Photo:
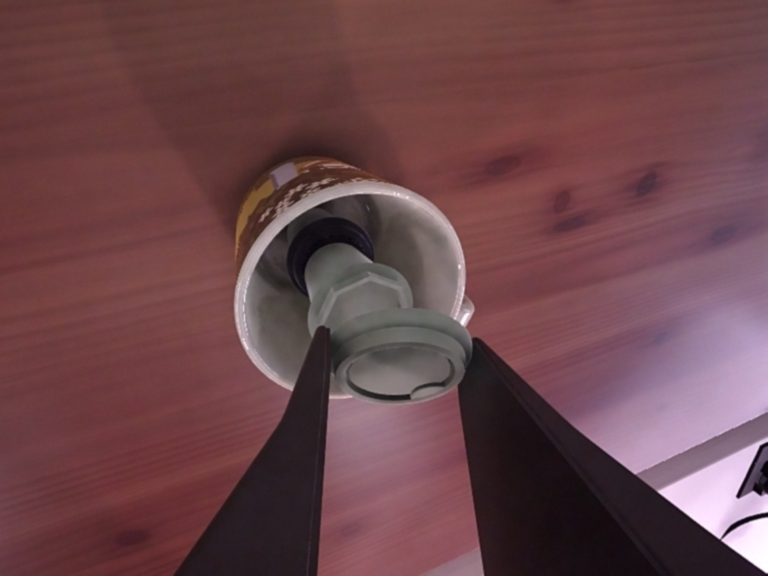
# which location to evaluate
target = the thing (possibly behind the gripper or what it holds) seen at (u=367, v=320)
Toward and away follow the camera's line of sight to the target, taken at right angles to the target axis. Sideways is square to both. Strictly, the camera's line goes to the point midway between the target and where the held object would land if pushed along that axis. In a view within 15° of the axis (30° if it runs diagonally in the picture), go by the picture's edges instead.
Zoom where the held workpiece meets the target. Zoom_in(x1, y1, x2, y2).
zoom_in(190, 140, 530, 480)
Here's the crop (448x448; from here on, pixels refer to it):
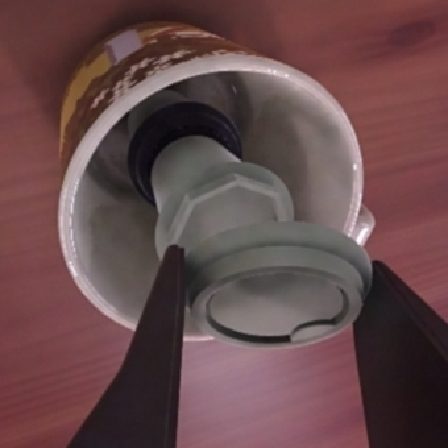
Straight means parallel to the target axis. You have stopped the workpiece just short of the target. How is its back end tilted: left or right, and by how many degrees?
Left, 26°
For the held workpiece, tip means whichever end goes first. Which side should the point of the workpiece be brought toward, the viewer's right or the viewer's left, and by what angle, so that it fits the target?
The viewer's left, 26°
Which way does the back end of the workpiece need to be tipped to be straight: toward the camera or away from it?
The back end needs to be tipped toward the camera.
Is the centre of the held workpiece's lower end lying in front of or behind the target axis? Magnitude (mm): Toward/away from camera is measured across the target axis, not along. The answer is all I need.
In front, 8 mm
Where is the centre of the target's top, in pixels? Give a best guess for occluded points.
(233, 237)
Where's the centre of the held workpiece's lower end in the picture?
(274, 278)
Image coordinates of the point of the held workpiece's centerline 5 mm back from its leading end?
(276, 301)
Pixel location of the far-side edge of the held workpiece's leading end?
(309, 317)
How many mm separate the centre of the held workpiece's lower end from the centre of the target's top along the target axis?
30 mm
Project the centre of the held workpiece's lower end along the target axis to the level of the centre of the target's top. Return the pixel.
(225, 207)
